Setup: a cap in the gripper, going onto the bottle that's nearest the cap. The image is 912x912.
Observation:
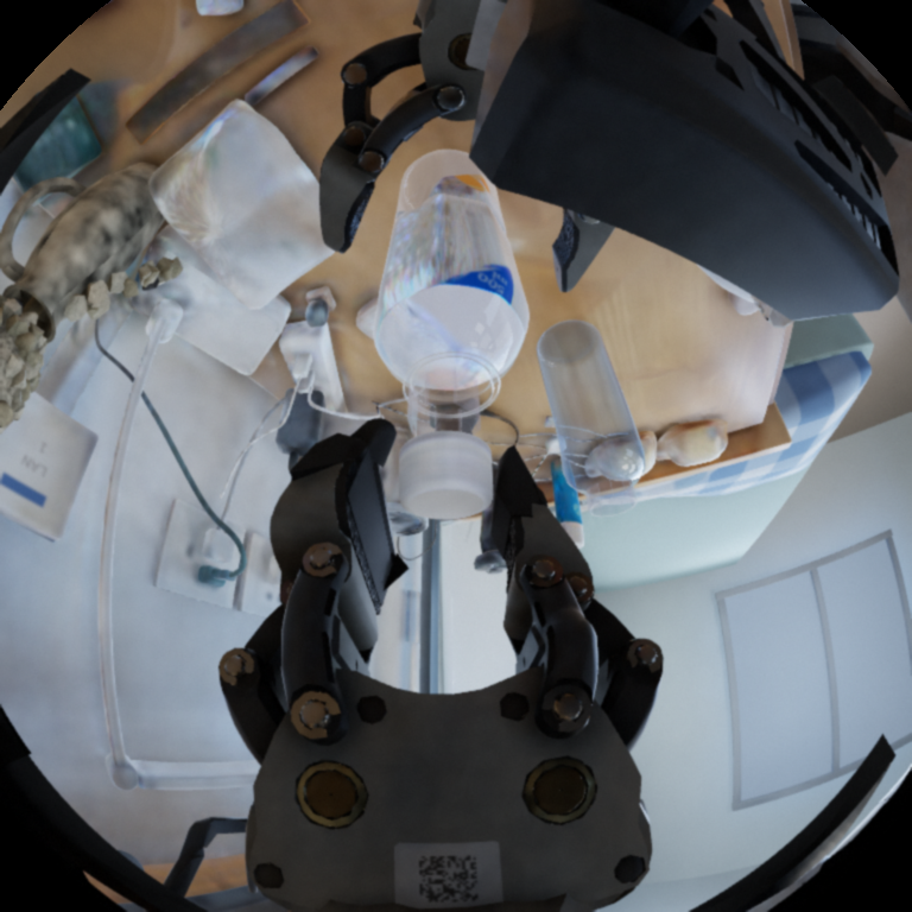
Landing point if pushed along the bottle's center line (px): [445, 436]

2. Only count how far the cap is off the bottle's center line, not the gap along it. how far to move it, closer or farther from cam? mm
closer, 7 mm

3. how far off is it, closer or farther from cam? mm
farther, 7 mm
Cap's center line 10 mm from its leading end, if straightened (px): [445, 482]
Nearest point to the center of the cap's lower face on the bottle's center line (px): [445, 443]

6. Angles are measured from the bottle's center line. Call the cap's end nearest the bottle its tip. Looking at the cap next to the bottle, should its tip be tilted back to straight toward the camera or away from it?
Its tip should be tilted back away from the camera.

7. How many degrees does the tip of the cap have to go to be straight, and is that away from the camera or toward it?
2°, away from the camera
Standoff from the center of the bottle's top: 7 mm
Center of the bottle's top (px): [444, 424]
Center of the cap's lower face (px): [445, 455]
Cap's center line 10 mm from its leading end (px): [445, 483]

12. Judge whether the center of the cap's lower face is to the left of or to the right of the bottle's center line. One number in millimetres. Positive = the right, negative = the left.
0
